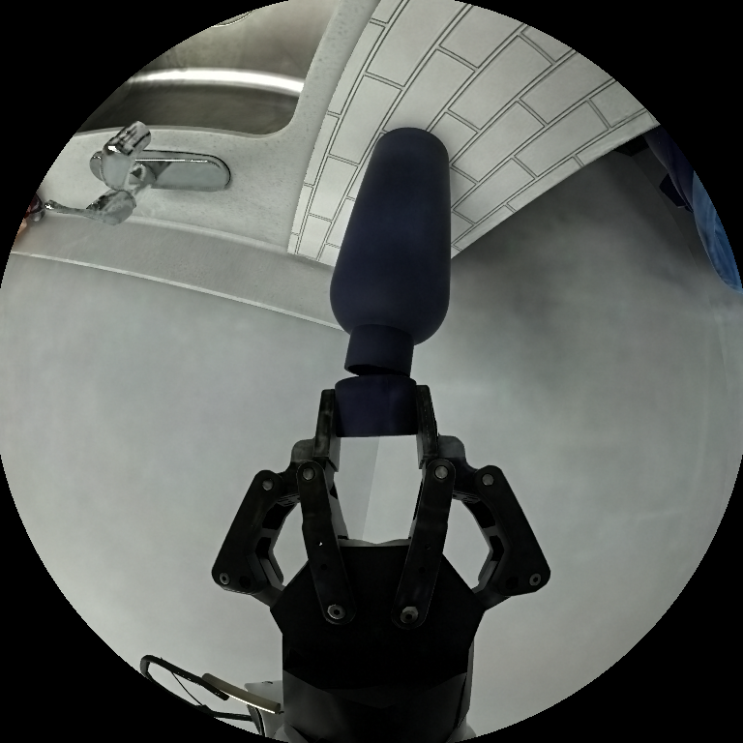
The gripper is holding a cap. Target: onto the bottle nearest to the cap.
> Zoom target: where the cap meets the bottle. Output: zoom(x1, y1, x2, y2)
zoom(290, 330, 440, 480)
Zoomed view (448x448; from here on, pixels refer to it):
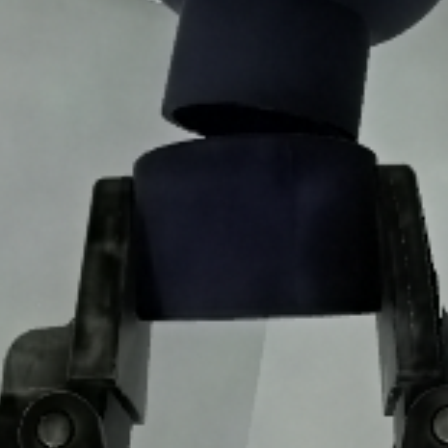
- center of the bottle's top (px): (258, 130)
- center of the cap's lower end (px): (255, 161)
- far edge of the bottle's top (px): (255, 148)
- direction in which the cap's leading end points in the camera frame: [-0.03, -0.97, 0.26]
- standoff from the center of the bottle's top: 6.8 mm
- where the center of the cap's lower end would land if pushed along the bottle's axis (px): (261, 123)
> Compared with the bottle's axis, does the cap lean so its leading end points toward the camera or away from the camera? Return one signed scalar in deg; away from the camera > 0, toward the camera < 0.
2
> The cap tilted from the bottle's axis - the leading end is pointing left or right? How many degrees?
left, 11 deg
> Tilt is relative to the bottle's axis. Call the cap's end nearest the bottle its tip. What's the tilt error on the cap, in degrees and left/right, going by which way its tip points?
11° left
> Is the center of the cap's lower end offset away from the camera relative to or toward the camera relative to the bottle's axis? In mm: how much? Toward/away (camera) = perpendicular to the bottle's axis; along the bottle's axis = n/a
Unclear from this view: somewhere between 11.0 mm toward and 1.0 mm toward. A closer look or another angle would help.
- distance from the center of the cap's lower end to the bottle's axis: 5.4 mm
